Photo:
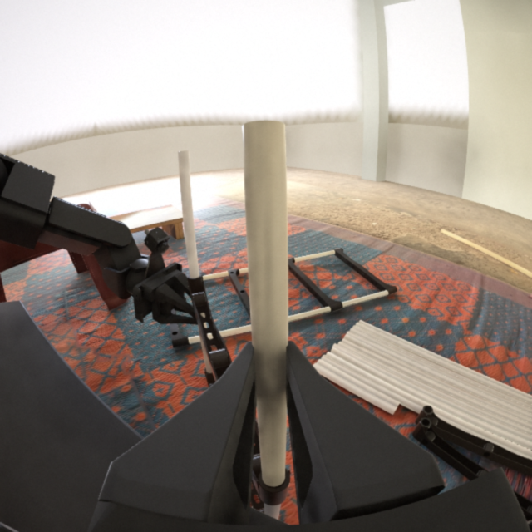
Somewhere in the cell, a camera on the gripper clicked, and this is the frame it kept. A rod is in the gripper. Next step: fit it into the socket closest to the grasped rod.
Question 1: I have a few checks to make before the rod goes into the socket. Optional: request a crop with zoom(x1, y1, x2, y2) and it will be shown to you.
zoom(210, 430, 310, 530)
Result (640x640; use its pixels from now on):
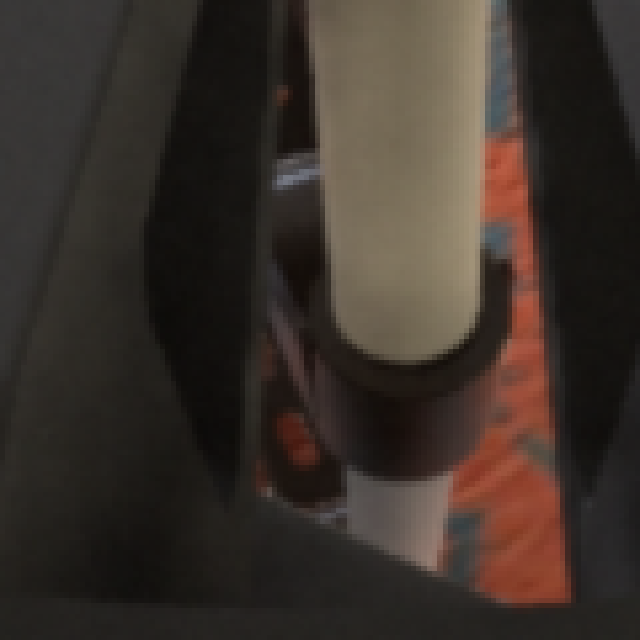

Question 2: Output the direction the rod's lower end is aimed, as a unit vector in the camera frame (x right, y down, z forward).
[0.03, 0.96, 0.28]

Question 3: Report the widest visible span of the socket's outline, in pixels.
145

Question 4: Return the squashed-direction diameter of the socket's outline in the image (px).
121

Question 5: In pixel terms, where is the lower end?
[406, 304]

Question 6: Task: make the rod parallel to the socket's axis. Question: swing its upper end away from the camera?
no

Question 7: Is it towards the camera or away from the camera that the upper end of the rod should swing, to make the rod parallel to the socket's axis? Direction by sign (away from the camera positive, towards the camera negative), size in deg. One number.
-9

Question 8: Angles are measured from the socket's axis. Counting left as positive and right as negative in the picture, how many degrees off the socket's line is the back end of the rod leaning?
2°

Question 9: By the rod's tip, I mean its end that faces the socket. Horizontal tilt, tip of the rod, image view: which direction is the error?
Right

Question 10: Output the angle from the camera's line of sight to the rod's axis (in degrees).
29

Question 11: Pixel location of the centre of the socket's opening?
[410, 311]

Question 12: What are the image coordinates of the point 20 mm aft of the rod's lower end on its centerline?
[403, 199]

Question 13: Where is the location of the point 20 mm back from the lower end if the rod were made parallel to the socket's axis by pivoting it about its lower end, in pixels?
[409, 228]

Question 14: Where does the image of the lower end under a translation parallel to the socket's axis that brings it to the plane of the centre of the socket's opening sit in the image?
[405, 310]
